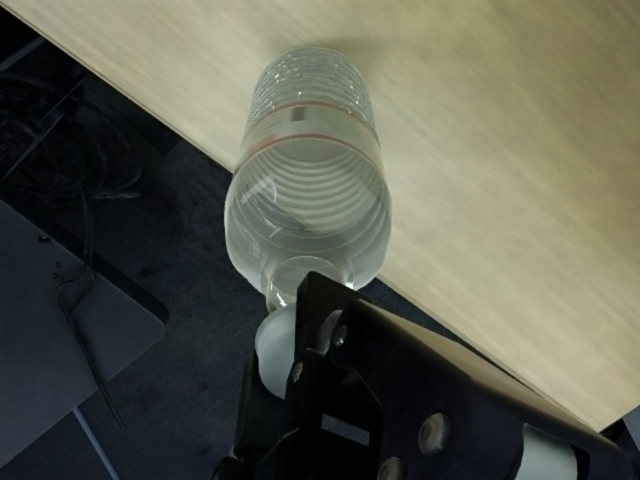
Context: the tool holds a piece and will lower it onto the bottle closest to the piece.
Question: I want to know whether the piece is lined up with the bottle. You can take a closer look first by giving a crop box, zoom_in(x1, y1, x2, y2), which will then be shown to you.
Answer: zoom_in(250, 220, 430, 400)
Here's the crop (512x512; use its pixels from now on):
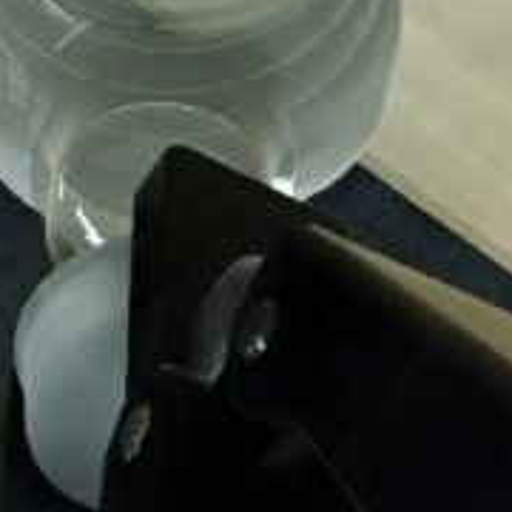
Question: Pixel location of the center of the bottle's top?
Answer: (161, 195)
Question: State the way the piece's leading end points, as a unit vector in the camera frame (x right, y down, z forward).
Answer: [-0.07, -0.54, 0.84]
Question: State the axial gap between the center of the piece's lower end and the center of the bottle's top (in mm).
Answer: 26 mm
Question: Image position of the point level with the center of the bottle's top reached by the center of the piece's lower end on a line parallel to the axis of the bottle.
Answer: (163, 194)
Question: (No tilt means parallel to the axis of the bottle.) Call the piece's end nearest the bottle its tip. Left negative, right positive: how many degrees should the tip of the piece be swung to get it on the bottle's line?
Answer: 4°
